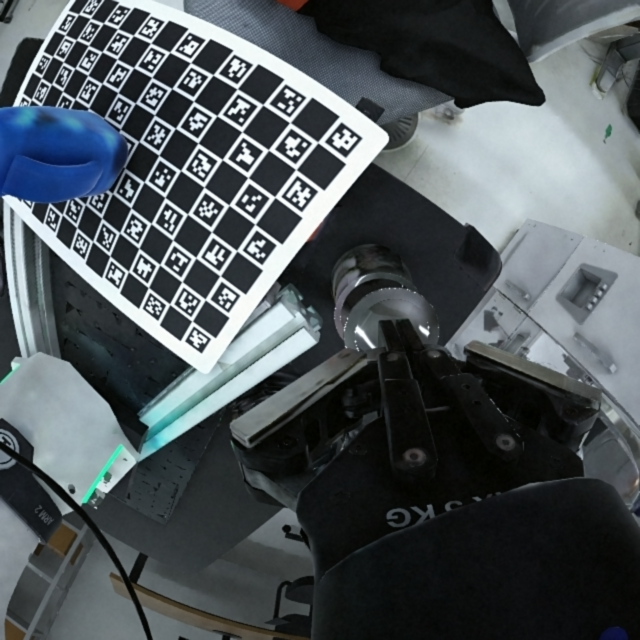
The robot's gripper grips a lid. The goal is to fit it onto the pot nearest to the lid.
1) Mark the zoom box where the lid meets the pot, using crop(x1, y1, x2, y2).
crop(280, 220, 470, 410)
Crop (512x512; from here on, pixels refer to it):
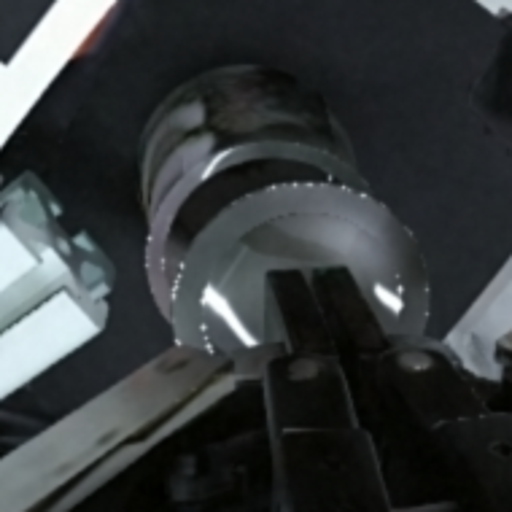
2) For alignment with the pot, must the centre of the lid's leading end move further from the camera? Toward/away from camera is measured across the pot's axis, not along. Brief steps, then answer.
Leading end at [301, 307], pot at [269, 260]
Gap along the axis ≈ 13.2 mm
Pushed straight on, it lands at [294, 280]
Its miss has a component of 25.9 px further from the camera
Scale that way ≈ 4.05 px/mm
Offset = 25.9 / 4.05 = 6.4 mm
Final answer: no
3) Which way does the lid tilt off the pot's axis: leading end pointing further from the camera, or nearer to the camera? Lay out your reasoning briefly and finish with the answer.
If it were straight, the lid would be seen about 28° from end-on
It's seen about 24° from end-on
Its back end leans 28 - 24 = 4° nearer to the camera, so its leading end points further from the camera
Final answer: further
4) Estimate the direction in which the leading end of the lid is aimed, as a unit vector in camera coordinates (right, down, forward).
[0.08, -0.34, 0.94]
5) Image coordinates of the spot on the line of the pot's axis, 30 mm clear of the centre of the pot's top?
[284, 323]
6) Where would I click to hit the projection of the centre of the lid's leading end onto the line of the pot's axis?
[275, 286]
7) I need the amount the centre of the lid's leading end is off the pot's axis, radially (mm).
7.6
